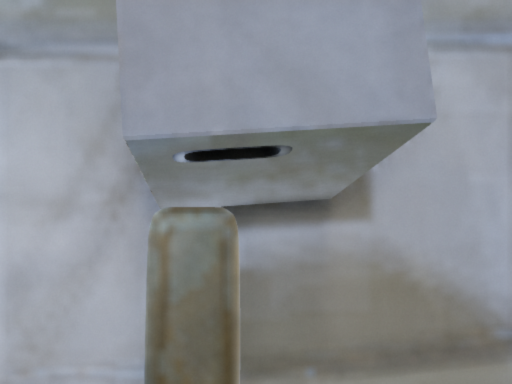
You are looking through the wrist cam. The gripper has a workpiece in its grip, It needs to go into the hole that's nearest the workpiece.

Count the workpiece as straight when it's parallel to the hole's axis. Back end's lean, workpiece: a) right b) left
b
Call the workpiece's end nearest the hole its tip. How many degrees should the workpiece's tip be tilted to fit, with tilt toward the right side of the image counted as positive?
-5°
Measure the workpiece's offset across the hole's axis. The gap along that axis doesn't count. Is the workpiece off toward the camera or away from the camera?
toward the camera
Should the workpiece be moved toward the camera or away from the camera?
away from the camera
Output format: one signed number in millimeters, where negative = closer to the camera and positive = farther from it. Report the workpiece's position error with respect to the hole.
-7.1
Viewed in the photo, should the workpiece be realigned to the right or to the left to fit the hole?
Right
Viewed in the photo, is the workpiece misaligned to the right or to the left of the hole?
Left
